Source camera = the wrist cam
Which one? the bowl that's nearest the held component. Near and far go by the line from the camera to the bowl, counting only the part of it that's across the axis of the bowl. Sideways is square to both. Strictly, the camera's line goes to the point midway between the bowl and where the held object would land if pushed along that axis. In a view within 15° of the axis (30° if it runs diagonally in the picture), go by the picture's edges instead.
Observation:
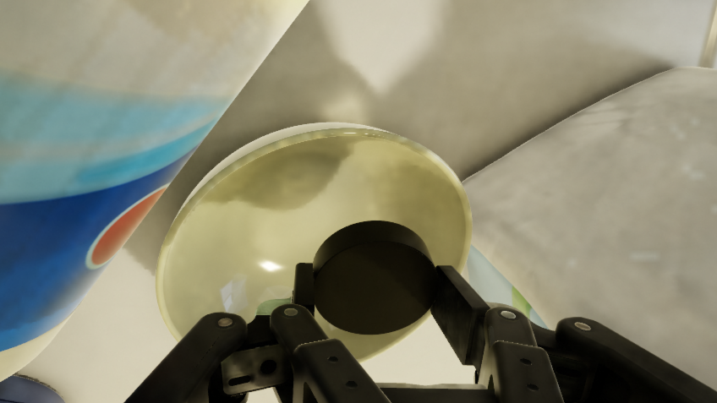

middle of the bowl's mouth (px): [324, 281]
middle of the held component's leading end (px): [370, 269]
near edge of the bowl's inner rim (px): [258, 157]
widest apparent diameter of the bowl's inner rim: 315 px
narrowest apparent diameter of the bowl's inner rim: 225 px
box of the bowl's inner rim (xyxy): [163, 136, 466, 377]
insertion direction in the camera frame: [-0.23, -0.58, 0.78]
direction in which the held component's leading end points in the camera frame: [0.00, -0.57, 0.82]
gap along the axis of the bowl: 8.8 mm
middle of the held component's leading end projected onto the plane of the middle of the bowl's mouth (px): [363, 255]
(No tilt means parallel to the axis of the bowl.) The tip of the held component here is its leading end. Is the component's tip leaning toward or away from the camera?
It's leaning away from the camera.
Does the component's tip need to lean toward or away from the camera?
It needs to lean toward the camera.
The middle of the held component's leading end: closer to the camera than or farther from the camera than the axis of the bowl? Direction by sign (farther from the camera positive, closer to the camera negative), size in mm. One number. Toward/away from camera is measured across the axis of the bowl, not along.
-4.6
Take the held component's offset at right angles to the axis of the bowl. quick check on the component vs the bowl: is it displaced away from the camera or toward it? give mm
toward the camera, 4.6 mm
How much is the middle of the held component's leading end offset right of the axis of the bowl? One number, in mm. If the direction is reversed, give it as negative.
+20.3
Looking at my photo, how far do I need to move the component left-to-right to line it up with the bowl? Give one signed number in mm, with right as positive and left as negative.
-20.3 mm
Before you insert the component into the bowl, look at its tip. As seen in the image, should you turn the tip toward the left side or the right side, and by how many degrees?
The left side, 11.9 degrees
